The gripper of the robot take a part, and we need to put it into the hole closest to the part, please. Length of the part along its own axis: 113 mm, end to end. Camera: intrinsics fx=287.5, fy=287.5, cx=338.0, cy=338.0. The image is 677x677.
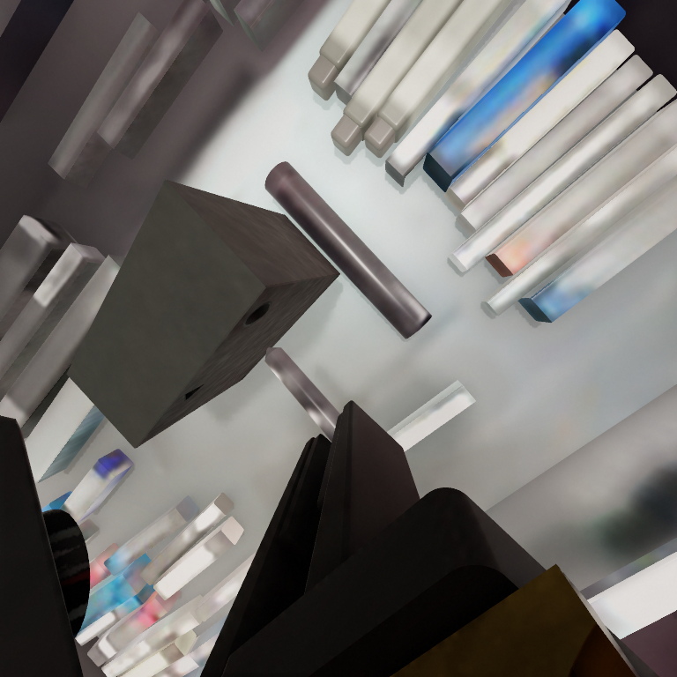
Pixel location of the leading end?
(267, 348)

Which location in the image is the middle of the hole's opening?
(257, 314)

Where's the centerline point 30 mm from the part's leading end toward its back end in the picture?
(321, 410)

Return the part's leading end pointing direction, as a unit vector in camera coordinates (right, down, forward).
[-0.67, -0.70, 0.24]

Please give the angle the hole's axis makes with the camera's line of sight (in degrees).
75°

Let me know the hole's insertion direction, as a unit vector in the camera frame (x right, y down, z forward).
[-0.68, -0.73, 0.02]

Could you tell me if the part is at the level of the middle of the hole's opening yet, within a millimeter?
no

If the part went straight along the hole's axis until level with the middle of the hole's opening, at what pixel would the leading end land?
(246, 325)

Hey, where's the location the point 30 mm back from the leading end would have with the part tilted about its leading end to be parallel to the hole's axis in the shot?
(323, 408)

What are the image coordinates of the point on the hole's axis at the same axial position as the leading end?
(279, 337)

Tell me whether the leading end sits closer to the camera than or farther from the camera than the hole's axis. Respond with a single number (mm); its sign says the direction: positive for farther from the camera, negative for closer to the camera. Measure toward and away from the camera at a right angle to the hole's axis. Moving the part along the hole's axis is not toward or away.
1.9

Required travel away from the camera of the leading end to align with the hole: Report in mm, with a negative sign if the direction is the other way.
-1.9

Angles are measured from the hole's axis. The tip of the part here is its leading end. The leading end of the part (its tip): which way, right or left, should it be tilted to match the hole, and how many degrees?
Left, 2°

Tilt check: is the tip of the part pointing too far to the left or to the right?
right

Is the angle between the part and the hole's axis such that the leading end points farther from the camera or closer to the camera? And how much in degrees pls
farther, 13°

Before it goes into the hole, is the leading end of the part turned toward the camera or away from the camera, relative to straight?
away

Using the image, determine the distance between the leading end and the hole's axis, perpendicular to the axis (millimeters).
6.1 mm
